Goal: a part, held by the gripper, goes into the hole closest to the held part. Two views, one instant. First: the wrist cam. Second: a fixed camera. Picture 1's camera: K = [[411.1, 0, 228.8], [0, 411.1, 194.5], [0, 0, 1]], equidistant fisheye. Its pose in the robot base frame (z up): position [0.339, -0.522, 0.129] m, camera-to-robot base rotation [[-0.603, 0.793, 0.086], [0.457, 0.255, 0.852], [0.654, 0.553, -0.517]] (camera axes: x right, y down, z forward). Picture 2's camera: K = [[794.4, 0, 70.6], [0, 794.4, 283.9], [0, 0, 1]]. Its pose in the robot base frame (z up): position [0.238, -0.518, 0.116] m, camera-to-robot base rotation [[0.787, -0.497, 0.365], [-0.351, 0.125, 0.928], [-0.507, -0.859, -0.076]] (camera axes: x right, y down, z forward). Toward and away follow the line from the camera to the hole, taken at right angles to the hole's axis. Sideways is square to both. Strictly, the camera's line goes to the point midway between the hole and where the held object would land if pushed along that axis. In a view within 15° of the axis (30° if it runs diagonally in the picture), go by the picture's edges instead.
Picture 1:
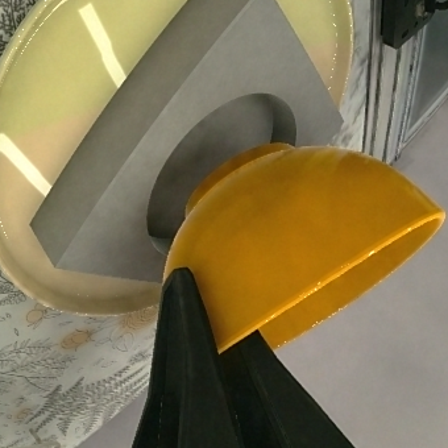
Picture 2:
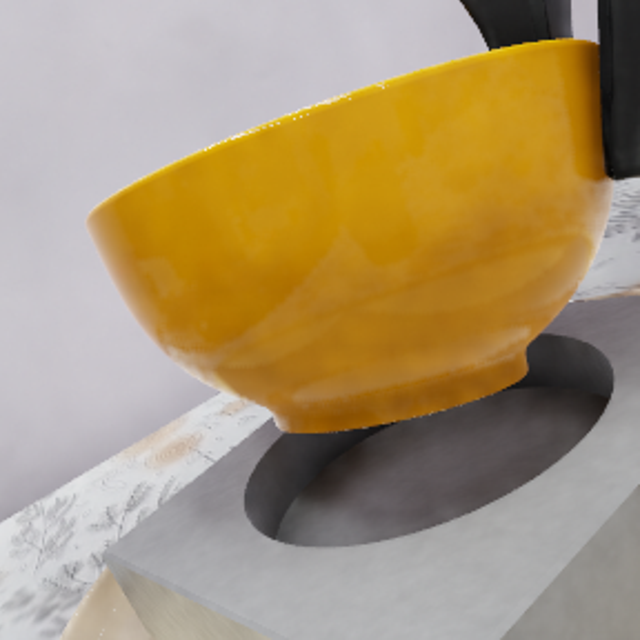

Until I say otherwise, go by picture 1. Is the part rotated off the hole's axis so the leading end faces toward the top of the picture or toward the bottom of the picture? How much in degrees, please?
up, 16 degrees
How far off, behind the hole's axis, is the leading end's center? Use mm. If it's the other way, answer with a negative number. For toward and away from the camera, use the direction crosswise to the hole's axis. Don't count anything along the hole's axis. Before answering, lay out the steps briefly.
Picture 1: leading end at (243, 188), hole at (229, 182)
Picture 2: leading end at (396, 398), hole at (408, 429)
Let g be the gap along the axis, d the offset away from picture 1's camera, and s the offset downward in picture 1
s ≈ -1.9 mm
In picture 1 it looks 6.0 mm out along the axis: 0.85 g + 0.53 d = 6.0
In picture 2 it looks 1.0 mm across the axis (right is positive): -0.55 d + 0.83 s = 1.0
Solving: g = 10.0 mm, d = -4.7 mm
=> -4.7
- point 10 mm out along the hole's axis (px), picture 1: (245, 195)
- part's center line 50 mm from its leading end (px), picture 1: (310, 291)
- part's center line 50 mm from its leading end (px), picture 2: (328, 185)
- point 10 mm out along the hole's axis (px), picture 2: (387, 392)
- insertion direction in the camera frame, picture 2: [0.51, 0.86, 0.08]
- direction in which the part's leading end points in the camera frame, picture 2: [0.28, 0.96, -0.07]
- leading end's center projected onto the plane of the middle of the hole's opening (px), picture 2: (417, 435)
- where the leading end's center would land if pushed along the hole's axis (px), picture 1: (227, 175)
